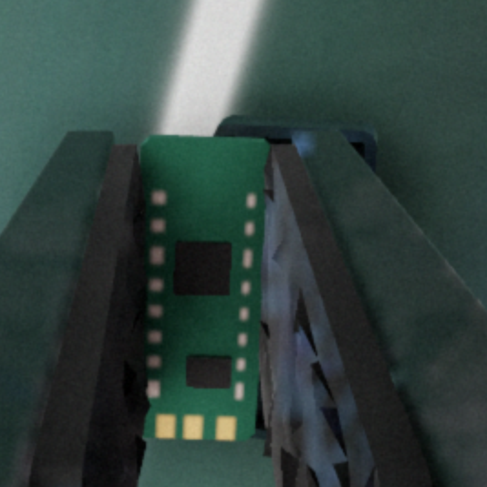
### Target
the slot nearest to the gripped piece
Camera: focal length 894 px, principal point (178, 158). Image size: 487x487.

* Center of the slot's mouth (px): (288, 292)
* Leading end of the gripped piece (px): (200, 291)
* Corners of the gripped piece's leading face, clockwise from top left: (141, 133), (273, 138), (253, 433), (134, 429)
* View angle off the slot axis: 25 degrees
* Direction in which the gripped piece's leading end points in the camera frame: [0.00, -0.30, 0.95]
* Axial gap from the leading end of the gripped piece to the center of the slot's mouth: 9.3 mm
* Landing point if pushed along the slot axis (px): (219, 253)

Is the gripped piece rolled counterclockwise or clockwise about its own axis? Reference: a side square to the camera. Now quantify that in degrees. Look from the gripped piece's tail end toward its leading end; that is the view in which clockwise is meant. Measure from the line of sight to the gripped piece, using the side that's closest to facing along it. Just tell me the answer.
Clockwise, 5 degrees

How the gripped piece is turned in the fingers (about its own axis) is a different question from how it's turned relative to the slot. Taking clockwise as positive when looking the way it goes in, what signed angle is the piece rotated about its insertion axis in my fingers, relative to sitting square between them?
2°

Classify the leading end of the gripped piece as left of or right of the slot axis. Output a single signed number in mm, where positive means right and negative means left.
-7.6

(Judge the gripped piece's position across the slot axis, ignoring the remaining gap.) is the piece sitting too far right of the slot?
no

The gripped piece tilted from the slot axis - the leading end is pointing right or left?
Left

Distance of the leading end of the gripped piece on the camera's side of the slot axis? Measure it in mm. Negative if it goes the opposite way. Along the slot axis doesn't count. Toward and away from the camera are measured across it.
1.2

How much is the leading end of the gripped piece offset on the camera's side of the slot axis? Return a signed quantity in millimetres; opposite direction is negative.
1.2
